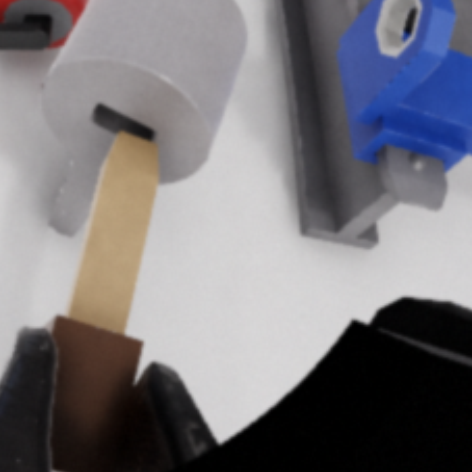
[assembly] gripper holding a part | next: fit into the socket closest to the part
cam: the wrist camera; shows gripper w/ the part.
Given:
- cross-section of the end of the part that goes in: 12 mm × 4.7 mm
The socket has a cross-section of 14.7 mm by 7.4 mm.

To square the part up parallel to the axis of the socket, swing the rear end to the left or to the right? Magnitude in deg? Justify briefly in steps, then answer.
Leading end at (137, 138)
50 mm back along its center line: (86, 355)
If it were straight, that would be at (51, 332)
The difference has a component of 42.3 px to the right
At about 5.23 px/mm, that's 42.3 / 5.23 = 8.1 mm
Its rear end leans asin(8.1 / 50) = 9° that way, so its leading end points to the left
=> 9° left
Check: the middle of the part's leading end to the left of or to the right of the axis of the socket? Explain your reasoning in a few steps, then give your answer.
Leading end at (137, 138), socket at (123, 126)
Gap along the axis ≈ 1.3 mm
Pushed straight in, it lands at (139, 134)
Its miss has a component of 18.4 px to the right
Scale that way ≈ 4.53 px/mm
Offset = 18.4 / 4.53 = 4.1 mm
=> Right
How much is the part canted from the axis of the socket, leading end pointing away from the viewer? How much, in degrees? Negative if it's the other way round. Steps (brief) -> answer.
If it were straight, the part would be seen about 52° from end-on
It's seen about 59° from end-on
Its rear end leans 59 - 52 = 7° away from the viewer, so its leading end points toward the viewer
=> -7
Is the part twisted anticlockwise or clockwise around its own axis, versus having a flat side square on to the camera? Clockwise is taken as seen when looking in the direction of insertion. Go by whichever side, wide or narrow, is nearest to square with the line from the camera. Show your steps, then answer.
Across its leading end, its midline runs from (118, 130) to (157, 145)
Square to the camera, that would run from (116, 133) to (159, 143)
So it's rolled about 14° clockwise
=> Clockwise
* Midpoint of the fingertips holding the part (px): (83, 383)
